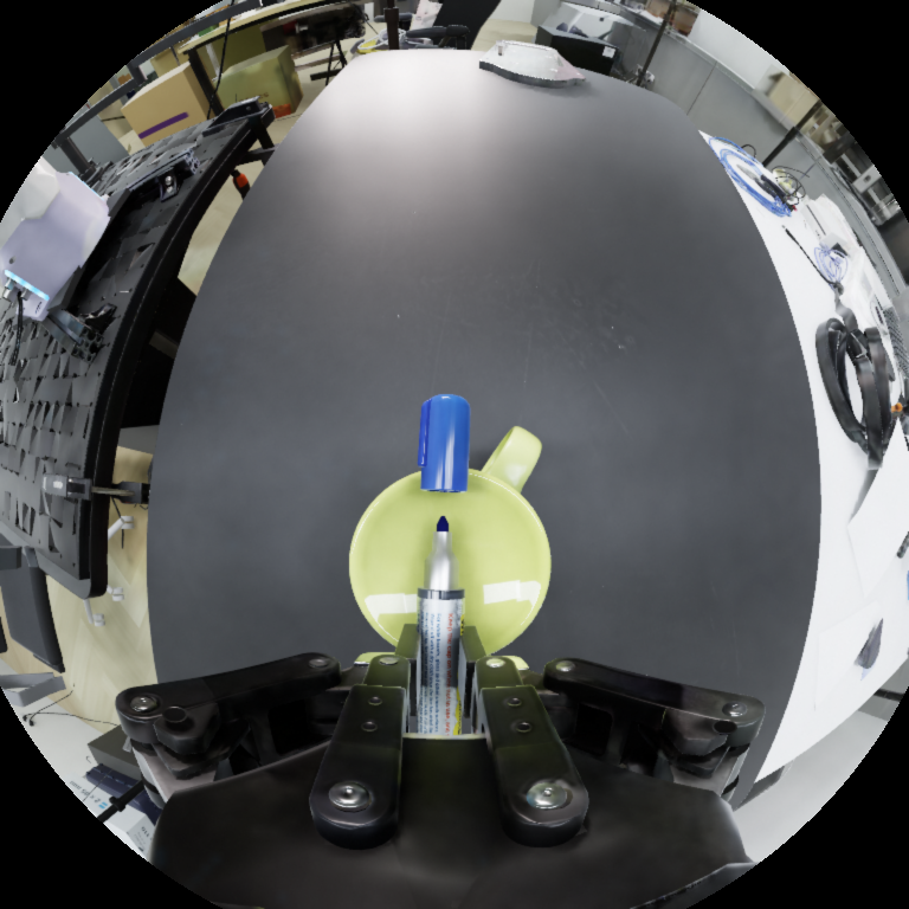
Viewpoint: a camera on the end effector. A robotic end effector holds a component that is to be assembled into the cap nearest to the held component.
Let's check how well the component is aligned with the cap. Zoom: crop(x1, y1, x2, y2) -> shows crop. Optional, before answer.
crop(370, 450, 500, 580)
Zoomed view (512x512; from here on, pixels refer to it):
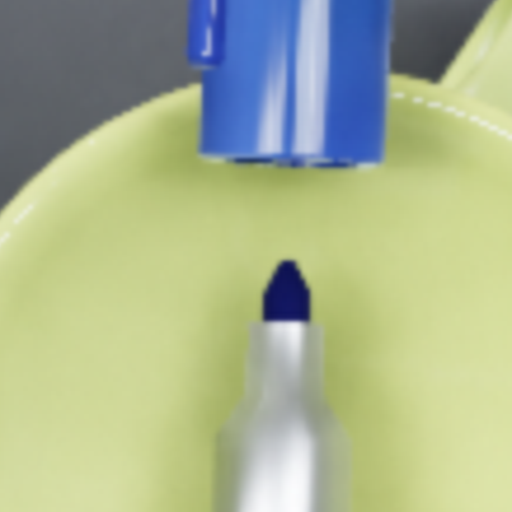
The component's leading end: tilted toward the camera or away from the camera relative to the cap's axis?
Away
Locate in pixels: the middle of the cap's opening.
(291, 162)
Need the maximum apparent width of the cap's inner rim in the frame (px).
138 px
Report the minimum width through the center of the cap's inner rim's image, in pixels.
7 px
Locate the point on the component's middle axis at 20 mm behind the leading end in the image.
(282, 466)
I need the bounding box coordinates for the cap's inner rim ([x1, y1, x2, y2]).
[222, 158, 360, 167]
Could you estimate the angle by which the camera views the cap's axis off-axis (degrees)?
87 deg
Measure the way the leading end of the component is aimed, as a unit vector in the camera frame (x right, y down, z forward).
[0.02, -0.96, 0.26]
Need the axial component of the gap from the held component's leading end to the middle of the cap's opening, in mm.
9.2 mm
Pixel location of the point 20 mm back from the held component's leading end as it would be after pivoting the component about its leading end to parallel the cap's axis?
(279, 463)
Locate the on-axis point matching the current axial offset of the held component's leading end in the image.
(287, 259)
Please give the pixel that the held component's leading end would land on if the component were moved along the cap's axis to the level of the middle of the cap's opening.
(292, 163)
